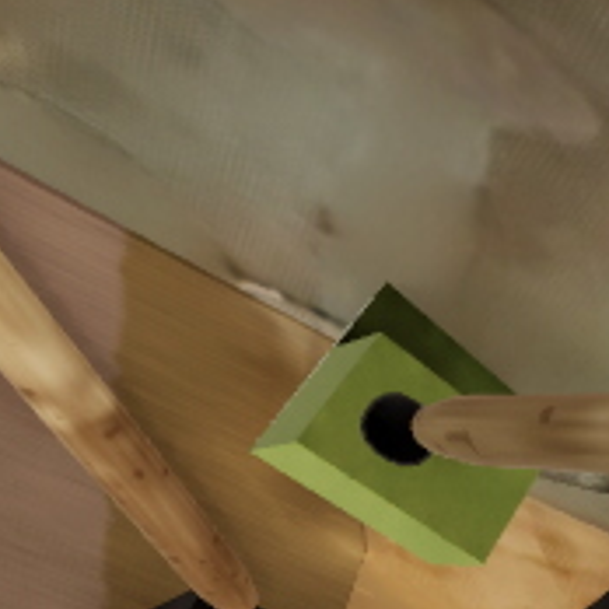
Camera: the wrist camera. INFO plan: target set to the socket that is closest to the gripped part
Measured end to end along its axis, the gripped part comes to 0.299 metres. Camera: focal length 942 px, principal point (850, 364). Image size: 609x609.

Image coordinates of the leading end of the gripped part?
(437, 429)

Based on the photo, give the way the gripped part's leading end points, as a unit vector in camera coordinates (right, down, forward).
[-0.77, 0.03, 0.64]

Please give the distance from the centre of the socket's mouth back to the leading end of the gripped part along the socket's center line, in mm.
37.2 mm

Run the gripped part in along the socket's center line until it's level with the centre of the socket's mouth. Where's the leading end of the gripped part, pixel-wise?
(381, 439)

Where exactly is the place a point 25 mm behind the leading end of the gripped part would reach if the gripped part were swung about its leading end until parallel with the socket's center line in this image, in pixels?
(481, 421)

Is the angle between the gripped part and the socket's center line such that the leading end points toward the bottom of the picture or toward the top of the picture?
up

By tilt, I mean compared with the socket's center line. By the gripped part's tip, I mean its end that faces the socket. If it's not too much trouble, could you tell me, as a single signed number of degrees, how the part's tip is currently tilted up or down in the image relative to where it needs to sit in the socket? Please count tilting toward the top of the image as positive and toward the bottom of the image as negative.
+5°

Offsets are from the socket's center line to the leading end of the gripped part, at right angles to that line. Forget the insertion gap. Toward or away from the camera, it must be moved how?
Away from the camera

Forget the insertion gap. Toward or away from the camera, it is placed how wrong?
Too much toward the camera
